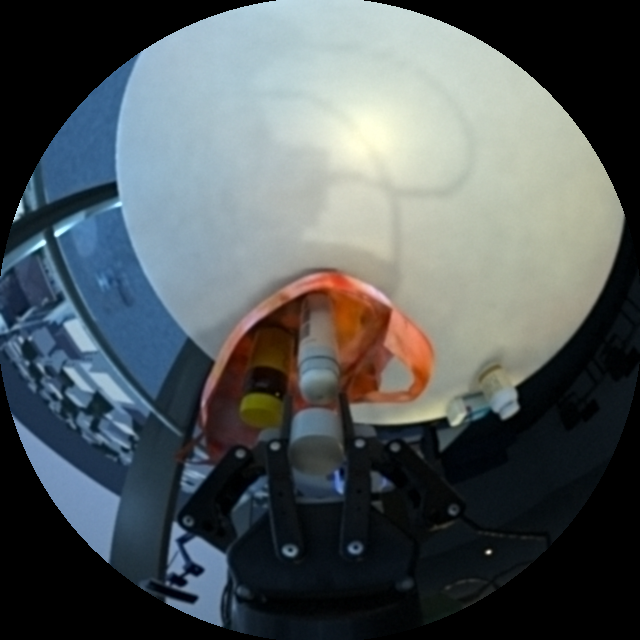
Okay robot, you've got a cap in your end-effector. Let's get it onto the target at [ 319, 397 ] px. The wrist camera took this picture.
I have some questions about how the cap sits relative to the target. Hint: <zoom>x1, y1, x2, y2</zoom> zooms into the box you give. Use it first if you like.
<zoom>260, 380, 370, 490</zoom>
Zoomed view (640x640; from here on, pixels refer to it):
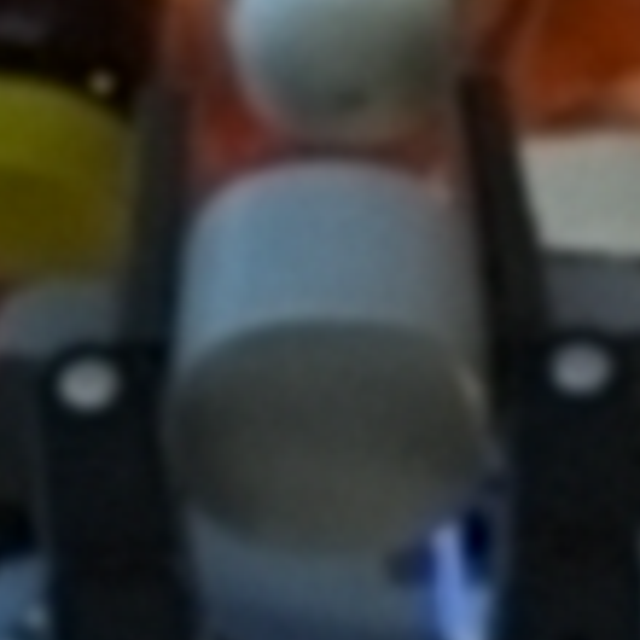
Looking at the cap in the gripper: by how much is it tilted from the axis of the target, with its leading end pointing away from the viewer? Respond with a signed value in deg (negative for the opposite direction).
18
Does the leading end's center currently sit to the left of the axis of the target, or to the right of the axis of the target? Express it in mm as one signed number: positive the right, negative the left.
-2.1
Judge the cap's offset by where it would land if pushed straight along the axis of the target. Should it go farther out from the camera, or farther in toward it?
Farther in toward the camera, 3.9 mm.
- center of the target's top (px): (346, 102)
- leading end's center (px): (331, 306)
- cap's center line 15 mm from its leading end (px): (332, 411)
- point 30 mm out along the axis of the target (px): (351, 334)
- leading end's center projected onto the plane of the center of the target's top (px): (329, 120)
